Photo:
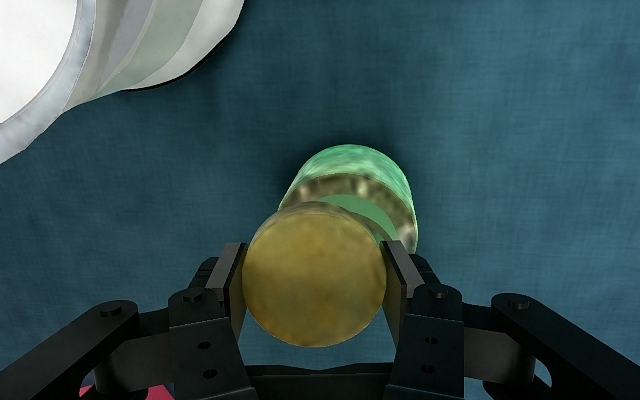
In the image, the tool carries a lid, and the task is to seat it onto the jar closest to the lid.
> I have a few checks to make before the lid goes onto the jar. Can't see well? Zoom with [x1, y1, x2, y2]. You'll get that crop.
[230, 100, 490, 360]
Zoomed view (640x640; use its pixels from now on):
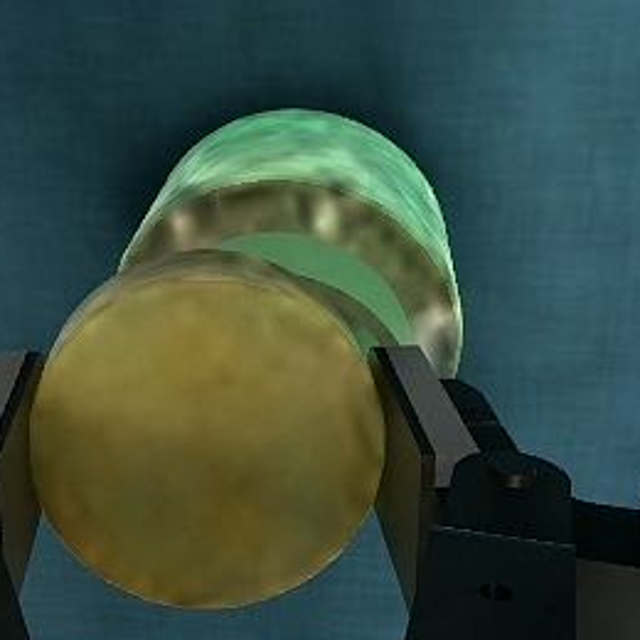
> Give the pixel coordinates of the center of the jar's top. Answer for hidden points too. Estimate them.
(271, 395)
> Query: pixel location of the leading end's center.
(206, 408)
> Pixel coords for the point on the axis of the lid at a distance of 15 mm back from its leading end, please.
(207, 451)
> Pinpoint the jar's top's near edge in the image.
(299, 274)
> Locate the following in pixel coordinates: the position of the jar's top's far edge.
(246, 503)
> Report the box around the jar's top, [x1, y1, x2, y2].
[134, 270, 414, 507]
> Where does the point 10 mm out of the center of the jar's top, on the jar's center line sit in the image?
(265, 434)
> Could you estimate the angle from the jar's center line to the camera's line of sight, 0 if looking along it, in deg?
34.3 degrees
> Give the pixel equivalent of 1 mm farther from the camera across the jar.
5.5
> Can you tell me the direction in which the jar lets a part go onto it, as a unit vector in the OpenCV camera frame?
[0.14, -0.44, 0.89]
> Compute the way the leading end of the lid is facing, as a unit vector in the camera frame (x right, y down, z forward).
[-0.02, -0.24, 0.97]
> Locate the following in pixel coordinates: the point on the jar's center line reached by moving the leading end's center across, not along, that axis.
(265, 430)
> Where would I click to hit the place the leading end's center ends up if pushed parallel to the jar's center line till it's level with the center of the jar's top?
(215, 374)
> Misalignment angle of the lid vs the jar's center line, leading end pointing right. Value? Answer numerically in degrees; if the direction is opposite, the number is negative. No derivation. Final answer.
-6.6
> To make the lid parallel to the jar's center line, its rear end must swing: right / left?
Left
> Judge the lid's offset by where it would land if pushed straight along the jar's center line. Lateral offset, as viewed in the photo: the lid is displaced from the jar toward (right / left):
Left
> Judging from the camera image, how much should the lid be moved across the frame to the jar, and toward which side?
9 mm toward the right
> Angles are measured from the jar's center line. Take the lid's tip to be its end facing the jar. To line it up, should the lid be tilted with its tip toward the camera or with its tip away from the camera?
Tilt it 14.2° with its tip toward the camera.
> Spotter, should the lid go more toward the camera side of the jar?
No
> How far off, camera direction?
2 mm too close to the camera.
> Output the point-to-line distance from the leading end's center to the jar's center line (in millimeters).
9 mm
